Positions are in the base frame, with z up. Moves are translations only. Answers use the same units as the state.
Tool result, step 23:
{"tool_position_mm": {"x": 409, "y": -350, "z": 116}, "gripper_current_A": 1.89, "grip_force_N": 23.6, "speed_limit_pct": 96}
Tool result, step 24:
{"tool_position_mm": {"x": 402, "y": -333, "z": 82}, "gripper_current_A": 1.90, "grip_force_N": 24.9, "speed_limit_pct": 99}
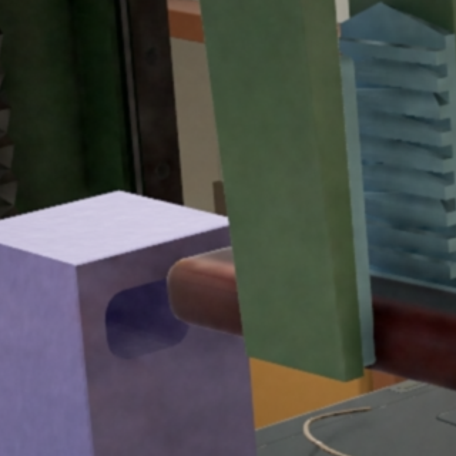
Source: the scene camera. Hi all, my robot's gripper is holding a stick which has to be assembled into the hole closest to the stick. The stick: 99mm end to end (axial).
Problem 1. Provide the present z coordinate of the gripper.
82

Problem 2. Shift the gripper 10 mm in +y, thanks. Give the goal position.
{"x": 402, "y": -323, "z": 82}

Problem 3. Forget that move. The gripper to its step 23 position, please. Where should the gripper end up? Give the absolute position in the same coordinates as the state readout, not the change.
{"x": 409, "y": -350, "z": 116}
